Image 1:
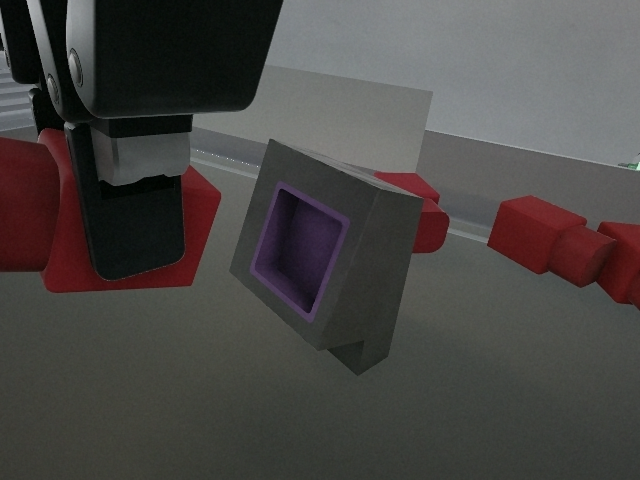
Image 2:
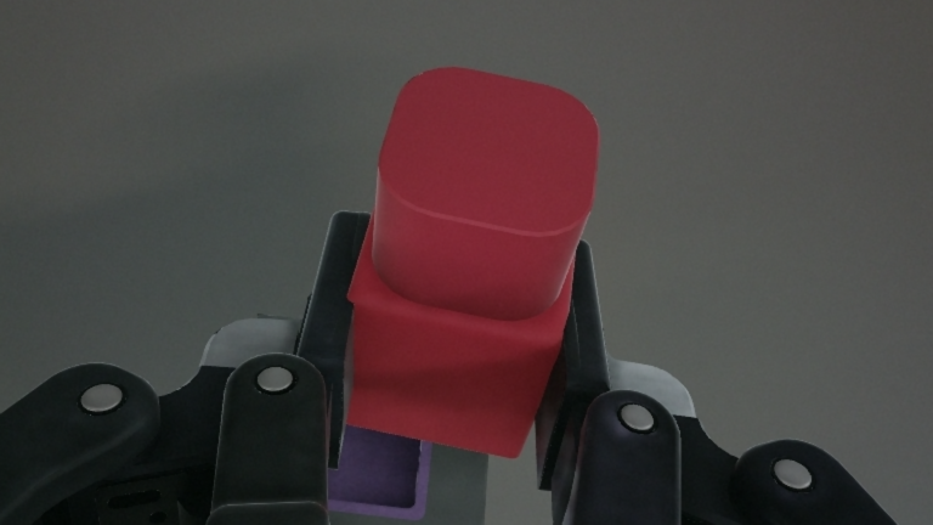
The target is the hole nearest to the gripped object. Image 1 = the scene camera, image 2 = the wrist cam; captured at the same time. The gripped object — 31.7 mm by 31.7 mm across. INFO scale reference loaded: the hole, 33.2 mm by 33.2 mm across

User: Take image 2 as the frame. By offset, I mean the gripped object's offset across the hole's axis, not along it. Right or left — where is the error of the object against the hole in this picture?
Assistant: Right
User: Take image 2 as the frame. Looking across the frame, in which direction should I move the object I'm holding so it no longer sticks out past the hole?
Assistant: To the left.
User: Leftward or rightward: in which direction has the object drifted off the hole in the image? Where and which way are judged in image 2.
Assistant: Rightward
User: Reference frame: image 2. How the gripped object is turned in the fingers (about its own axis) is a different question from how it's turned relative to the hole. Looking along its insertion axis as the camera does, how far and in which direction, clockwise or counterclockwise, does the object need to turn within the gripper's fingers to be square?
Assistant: It needs to turn 6° counterclockwise in the fingers.
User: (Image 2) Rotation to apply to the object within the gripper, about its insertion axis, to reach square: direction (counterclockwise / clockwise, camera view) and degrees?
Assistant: counterclockwise, 6°
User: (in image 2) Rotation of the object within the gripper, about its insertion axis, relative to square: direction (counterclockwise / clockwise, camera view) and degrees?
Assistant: clockwise, 6°
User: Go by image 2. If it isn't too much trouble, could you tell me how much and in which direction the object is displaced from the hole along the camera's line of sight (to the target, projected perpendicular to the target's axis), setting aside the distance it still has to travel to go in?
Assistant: 1.8 mm toward the camera
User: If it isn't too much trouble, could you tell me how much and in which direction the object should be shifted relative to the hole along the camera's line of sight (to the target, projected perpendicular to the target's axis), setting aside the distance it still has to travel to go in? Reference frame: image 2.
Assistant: 1.8 mm away from the camera
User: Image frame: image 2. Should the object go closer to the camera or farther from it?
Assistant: Farther
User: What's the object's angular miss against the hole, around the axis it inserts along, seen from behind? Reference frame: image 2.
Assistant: 5 degrees clockwise
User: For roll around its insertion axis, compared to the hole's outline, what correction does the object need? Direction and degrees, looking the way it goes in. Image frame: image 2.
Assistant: Counterclockwise 5°
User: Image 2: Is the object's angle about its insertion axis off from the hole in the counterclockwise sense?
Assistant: No.
